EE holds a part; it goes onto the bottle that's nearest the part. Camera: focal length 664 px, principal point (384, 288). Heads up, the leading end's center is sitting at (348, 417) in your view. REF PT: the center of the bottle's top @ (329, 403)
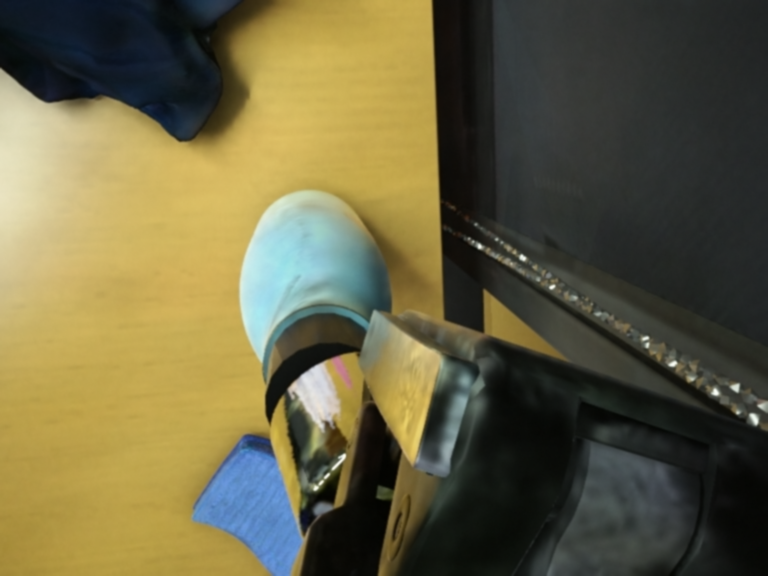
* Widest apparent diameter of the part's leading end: 160 px
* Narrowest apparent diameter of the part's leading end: 116 px
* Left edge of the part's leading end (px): (270, 441)
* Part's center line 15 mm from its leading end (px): (368, 459)
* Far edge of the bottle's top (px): (337, 460)
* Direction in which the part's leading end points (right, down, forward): [-0.35, -0.47, 0.81]
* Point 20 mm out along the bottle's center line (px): (333, 436)
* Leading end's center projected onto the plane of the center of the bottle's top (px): (344, 398)
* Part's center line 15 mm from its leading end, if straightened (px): (353, 445)
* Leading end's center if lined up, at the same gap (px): (331, 423)

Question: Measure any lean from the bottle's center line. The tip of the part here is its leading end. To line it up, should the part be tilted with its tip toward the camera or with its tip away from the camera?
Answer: Tilt it 18° with its tip away from the camera.

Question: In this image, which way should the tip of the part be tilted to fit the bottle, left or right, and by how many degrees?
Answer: Right, 11 degrees

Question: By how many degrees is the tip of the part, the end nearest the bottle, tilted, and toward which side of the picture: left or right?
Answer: 11° to the left

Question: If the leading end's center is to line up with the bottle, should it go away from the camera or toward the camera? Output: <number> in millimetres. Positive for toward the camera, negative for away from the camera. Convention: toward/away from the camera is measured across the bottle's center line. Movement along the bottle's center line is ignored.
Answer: -1

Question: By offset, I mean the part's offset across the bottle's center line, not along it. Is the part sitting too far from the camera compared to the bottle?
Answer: No

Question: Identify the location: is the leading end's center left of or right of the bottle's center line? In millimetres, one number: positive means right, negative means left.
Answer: 4

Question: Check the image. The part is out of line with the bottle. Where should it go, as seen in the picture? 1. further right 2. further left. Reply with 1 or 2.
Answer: 2
